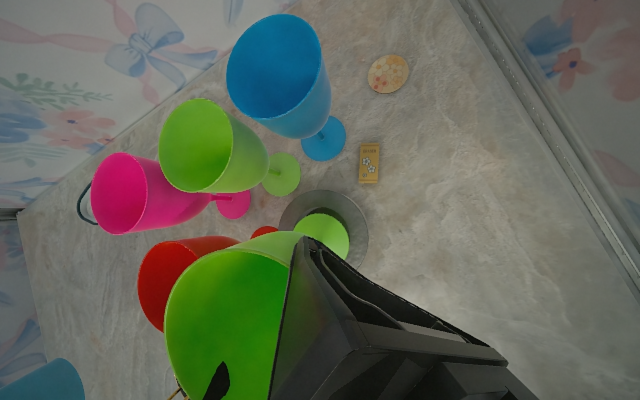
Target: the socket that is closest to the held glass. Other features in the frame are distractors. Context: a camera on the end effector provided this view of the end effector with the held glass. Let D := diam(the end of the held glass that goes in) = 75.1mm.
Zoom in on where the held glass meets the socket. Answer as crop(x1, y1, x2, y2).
crop(120, 140, 380, 400)
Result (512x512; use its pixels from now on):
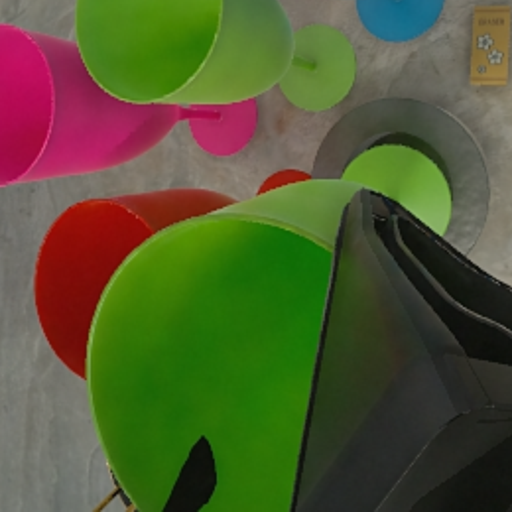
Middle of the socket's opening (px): (394, 189)
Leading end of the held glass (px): (392, 202)
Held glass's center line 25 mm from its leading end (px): (384, 213)
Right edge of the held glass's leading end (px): (451, 204)
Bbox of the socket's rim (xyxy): [340, 131, 452, 248]
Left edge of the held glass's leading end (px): (337, 200)
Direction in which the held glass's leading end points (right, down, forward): [0.19, -0.05, 0.98]
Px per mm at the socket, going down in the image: 1.4
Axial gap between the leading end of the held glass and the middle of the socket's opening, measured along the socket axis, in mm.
Hard to tell at this size: roughly 8 to 36 mm. A closer look would help.
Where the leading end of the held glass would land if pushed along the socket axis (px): (400, 197)
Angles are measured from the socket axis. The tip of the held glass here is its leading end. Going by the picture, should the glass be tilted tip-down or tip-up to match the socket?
tip-down
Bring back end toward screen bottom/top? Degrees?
Toward screen top, 4°
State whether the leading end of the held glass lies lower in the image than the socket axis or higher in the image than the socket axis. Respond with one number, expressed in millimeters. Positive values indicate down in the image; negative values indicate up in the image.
5.0
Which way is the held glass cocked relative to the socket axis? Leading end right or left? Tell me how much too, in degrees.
Left, 4°
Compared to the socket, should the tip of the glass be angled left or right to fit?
Right.
